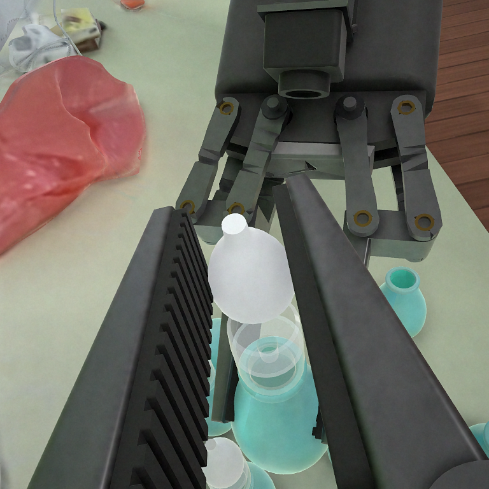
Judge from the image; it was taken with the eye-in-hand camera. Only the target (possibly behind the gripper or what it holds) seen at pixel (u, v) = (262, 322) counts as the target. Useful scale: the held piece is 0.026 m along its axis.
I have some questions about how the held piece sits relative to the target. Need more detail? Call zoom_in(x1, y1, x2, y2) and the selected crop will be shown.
zoom_in(150, 170, 420, 440)
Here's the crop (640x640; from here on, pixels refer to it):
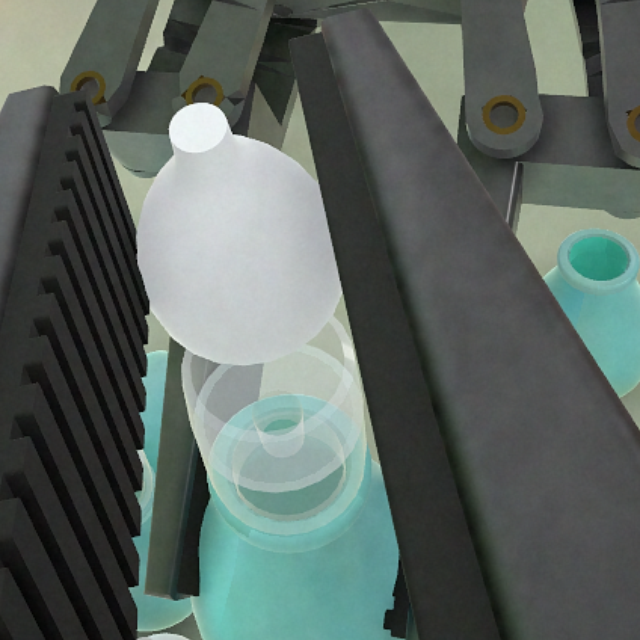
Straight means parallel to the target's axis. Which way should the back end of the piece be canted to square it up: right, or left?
It should be canted right.
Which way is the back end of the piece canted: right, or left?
It's canted left.
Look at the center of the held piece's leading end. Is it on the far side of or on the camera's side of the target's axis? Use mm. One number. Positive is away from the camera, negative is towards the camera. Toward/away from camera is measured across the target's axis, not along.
-0.4
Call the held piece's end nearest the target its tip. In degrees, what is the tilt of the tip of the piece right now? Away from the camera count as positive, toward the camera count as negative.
+11.7°
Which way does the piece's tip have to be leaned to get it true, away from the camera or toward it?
Toward
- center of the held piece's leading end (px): (246, 271)
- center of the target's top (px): (266, 361)
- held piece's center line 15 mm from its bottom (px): (221, 196)
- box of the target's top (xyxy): [180, 291, 354, 441]
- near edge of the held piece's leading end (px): (268, 364)
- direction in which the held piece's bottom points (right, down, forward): [0.16, 0.50, 0.85]
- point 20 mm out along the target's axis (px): (241, 248)
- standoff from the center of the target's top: 16.9 mm
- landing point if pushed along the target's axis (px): (267, 365)
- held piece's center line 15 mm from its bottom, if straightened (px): (222, 167)
